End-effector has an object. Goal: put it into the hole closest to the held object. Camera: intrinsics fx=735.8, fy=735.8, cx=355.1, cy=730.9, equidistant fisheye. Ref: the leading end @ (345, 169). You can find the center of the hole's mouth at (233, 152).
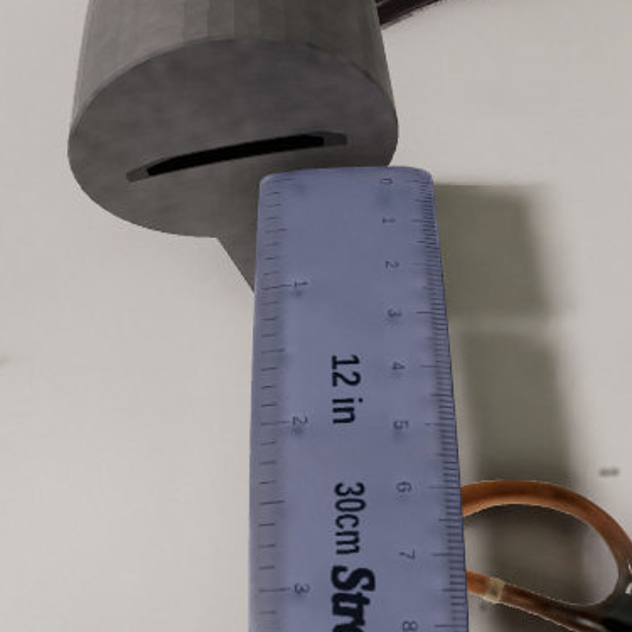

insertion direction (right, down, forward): [-0.09, -0.99, -0.07]
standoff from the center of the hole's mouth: 5.4 mm
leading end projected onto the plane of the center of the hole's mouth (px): (342, 148)
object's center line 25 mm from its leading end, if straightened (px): (358, 277)
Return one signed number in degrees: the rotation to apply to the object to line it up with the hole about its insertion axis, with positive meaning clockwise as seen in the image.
-2
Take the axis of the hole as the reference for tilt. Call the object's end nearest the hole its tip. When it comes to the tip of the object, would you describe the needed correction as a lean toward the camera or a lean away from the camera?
Toward
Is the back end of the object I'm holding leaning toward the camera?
Yes.
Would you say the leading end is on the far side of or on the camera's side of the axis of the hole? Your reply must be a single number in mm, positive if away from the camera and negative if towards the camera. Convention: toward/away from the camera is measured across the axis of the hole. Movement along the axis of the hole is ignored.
1.7
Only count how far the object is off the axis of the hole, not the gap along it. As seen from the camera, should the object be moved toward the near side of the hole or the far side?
near
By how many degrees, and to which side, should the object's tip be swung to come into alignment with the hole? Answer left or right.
4 degrees, left
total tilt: 8°
